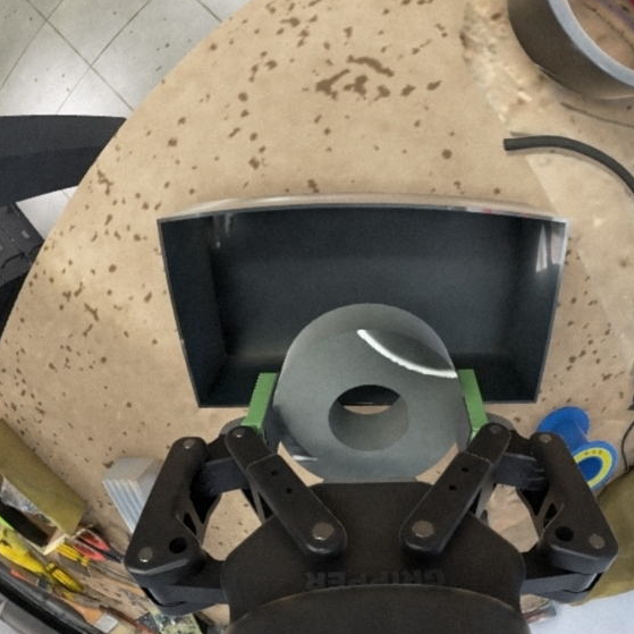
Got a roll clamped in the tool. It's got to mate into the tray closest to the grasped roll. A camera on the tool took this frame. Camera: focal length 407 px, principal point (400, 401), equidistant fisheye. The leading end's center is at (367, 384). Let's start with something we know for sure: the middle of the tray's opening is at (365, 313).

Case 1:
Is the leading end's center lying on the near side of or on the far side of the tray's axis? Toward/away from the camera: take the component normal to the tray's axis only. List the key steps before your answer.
Leading end at (367, 384), tray at (365, 313)
Gap along the axis ≈ 5.2 mm
Pushed straight in, it lands at (367, 378)
Its miss has a component of 64.8 px to the far side
Scale that way ≈ 1.96 px/mm
Offset = 64.8 / 1.96 = 33.1 mm
Answer: far side
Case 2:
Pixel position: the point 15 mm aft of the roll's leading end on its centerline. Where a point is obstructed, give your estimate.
(368, 402)
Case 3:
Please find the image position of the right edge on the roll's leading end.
(451, 380)
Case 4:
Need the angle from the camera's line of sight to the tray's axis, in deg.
21
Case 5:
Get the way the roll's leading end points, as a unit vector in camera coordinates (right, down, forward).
[-0.09, -0.55, 0.83]
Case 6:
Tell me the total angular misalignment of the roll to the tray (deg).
0
